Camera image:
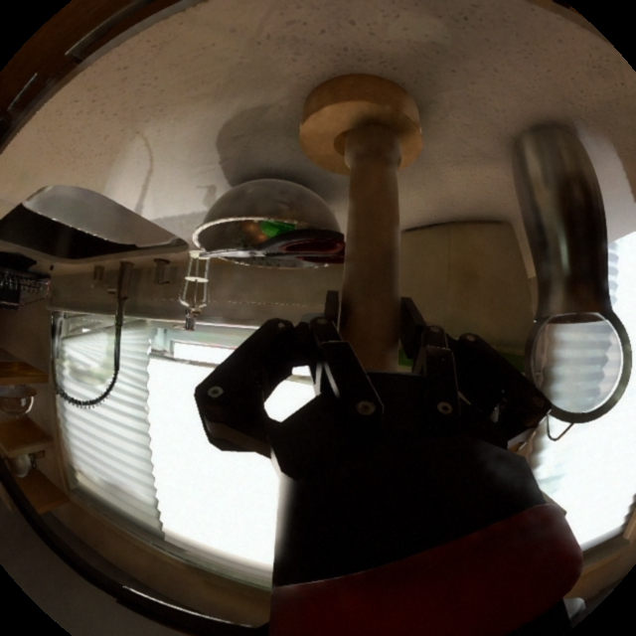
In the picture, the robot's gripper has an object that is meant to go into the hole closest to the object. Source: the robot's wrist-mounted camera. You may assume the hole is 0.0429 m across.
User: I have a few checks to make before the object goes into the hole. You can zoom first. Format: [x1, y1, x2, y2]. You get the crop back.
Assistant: [170, 70, 510, 410]
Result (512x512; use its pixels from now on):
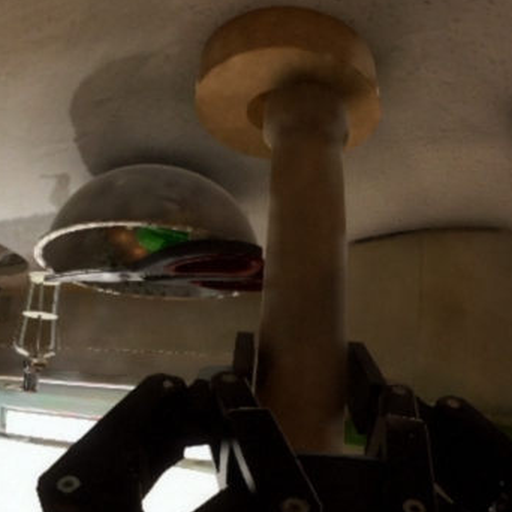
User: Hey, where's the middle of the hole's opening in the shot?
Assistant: (287, 113)
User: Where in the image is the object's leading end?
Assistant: (305, 108)
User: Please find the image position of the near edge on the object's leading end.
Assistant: (305, 81)
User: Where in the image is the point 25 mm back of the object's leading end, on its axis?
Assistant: (306, 147)
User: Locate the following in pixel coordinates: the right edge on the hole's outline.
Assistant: (328, 115)
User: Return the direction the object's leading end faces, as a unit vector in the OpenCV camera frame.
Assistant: [0.07, -1.00, 0.07]
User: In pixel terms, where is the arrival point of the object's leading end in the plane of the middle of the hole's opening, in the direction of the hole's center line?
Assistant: (305, 100)
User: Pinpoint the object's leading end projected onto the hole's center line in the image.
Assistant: (287, 121)
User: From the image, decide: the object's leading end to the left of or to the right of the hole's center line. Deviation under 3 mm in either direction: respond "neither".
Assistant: Right
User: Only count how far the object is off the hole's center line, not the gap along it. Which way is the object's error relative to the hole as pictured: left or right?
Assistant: Right
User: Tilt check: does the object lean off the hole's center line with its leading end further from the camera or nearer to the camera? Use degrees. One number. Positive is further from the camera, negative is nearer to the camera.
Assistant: 0
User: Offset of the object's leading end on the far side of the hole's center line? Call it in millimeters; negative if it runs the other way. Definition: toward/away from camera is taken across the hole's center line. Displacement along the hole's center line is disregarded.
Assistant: -11.6
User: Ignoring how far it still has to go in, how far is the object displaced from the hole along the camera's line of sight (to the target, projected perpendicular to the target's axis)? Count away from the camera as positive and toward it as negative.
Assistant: -11.6 mm
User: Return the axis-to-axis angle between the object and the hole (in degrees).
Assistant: 0
